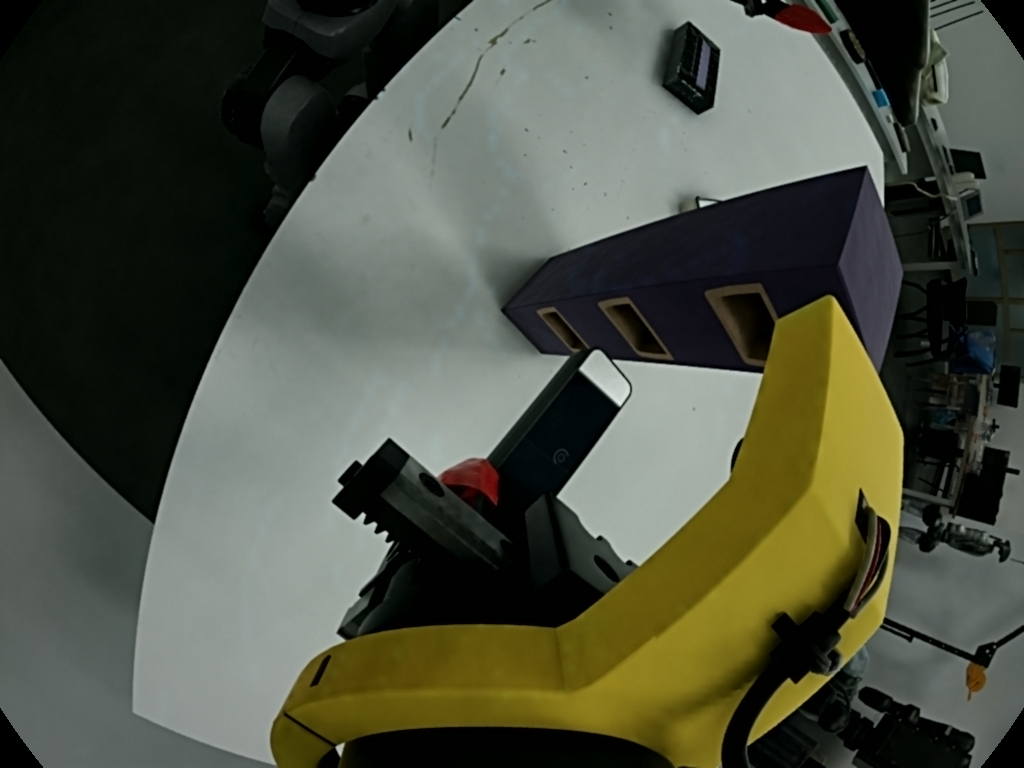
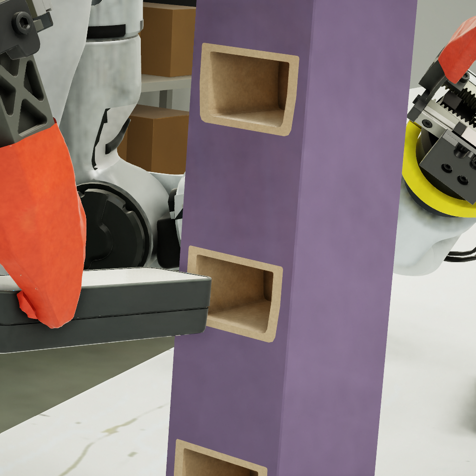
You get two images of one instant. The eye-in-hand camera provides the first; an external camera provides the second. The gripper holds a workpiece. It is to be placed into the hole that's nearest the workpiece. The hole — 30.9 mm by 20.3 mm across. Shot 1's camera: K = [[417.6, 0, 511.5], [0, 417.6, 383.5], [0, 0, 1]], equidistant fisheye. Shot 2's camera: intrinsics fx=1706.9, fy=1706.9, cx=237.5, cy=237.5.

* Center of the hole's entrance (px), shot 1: (634, 330)
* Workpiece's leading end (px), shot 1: (605, 366)
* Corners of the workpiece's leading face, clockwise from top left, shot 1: (577, 347), (599, 344), (634, 386), (611, 386)
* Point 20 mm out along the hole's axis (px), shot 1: (609, 362)
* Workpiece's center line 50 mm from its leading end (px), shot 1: (534, 458)
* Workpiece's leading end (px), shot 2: (182, 298)
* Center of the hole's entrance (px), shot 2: (232, 294)
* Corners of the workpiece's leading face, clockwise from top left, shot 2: (154, 266), (215, 277), (210, 331), (150, 319)
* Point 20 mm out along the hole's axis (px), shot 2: (192, 303)
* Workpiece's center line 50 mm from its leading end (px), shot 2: (67, 307)
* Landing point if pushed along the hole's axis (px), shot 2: (229, 288)
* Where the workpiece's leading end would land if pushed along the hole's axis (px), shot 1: (635, 328)
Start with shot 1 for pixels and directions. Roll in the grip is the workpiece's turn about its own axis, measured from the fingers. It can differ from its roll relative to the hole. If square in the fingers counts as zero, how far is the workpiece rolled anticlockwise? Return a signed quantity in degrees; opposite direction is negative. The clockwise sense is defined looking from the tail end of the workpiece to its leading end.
-10
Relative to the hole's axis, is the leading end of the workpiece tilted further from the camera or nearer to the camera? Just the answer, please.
Further
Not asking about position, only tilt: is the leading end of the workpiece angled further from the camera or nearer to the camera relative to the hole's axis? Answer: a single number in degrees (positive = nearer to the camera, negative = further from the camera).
-5
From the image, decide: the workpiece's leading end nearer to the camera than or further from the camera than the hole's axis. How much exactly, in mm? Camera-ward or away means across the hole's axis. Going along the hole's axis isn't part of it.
Nearer, 2.1 mm
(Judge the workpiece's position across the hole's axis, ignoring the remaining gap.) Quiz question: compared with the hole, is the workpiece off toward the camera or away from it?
Toward it
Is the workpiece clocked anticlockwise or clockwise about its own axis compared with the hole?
Anticlockwise
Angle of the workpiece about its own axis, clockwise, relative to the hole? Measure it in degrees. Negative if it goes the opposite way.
-4
